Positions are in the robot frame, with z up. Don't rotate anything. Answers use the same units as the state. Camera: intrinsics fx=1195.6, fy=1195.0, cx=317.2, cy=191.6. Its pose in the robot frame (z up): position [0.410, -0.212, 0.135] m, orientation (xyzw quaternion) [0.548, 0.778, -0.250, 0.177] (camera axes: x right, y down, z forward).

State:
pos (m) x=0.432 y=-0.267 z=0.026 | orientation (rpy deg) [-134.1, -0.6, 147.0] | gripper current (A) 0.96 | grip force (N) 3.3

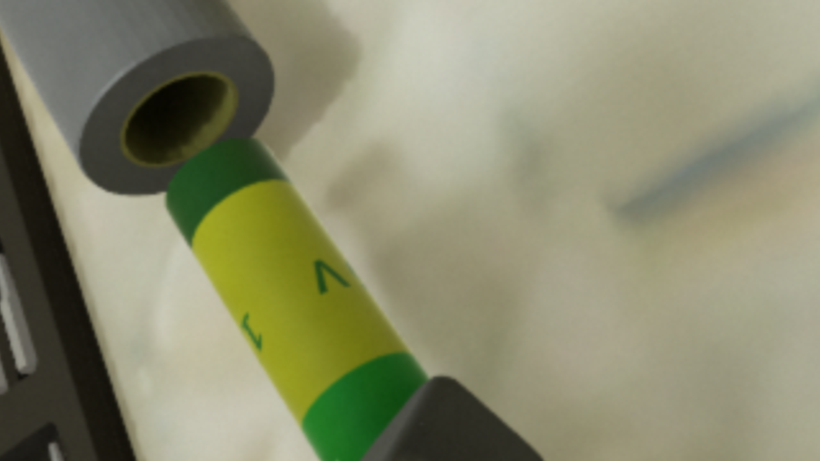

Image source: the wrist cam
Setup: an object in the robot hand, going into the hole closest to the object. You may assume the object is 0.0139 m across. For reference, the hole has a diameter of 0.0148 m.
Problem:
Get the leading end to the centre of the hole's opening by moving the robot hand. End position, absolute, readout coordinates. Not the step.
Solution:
x=0.427 y=-0.279 z=0.023
